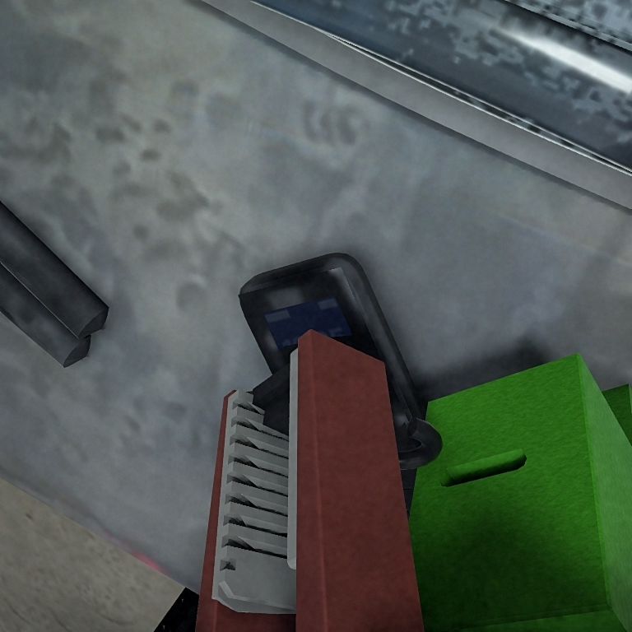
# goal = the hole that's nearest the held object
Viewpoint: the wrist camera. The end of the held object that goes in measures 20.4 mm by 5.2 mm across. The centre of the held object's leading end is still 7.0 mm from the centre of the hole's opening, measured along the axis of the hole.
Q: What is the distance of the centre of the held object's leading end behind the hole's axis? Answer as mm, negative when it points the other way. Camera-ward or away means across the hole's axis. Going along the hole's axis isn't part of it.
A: 4.1
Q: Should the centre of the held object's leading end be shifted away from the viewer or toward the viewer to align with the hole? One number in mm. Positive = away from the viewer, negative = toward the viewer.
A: -4.1
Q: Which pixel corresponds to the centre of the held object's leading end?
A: (429, 459)
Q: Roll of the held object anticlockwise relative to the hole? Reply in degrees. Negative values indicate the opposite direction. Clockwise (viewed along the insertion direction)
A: -4
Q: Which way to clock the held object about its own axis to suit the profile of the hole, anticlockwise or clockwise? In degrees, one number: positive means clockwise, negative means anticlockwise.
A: -4
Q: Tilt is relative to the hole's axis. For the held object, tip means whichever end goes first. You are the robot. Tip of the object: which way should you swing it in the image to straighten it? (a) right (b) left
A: b
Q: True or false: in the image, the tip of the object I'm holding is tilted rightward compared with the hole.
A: True
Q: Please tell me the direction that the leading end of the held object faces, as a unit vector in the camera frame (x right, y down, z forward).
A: [0.79, 0.45, 0.43]
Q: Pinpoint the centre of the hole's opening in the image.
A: (481, 468)
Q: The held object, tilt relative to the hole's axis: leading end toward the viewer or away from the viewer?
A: away
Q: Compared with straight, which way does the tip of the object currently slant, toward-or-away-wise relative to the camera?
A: Away from the camera
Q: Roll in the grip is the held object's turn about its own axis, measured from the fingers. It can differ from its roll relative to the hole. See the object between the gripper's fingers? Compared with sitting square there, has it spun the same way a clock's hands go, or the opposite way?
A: It has spun the same way as a clock's hands, by 2°.
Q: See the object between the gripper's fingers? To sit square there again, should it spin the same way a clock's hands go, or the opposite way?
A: It should spin the opposite way to a clock's hands, by 2°.
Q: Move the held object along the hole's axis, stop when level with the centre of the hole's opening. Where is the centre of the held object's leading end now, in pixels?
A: (444, 480)
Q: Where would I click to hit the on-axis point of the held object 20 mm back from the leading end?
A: (363, 427)
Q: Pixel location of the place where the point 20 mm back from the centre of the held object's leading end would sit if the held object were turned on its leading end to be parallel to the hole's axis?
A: (384, 397)
